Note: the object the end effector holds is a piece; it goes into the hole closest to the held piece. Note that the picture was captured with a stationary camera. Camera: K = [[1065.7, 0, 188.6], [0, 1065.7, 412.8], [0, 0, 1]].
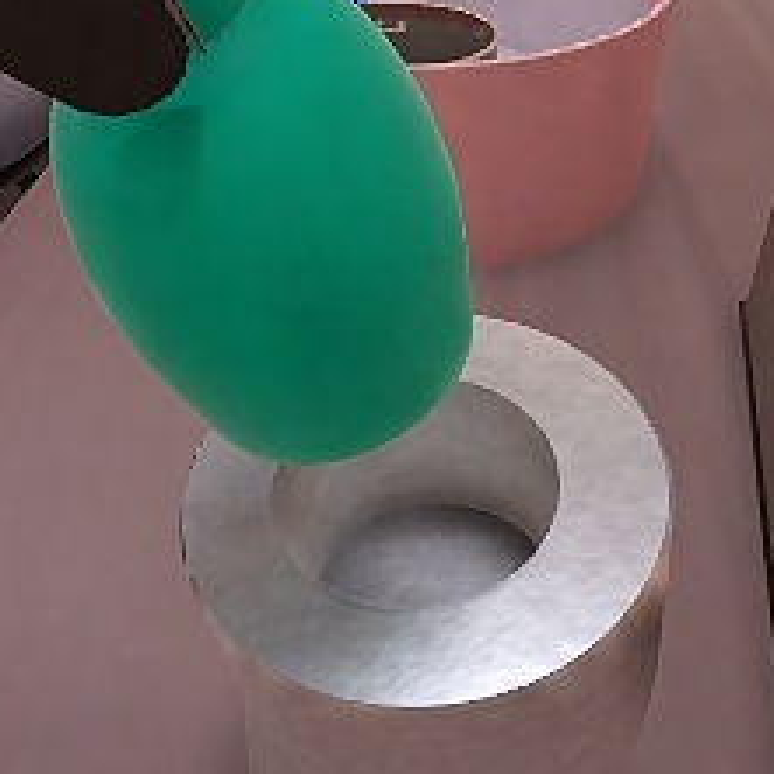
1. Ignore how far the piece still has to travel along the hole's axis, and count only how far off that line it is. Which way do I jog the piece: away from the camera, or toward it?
away

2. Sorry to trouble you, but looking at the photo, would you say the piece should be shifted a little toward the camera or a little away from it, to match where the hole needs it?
away

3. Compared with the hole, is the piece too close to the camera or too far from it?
Too close

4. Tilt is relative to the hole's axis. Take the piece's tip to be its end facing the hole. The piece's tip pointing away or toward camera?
toward

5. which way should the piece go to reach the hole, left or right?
right

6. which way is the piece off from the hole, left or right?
left

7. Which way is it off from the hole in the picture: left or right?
Left

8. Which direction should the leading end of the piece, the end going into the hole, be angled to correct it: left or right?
left

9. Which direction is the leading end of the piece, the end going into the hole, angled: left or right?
right

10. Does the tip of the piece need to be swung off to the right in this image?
No.
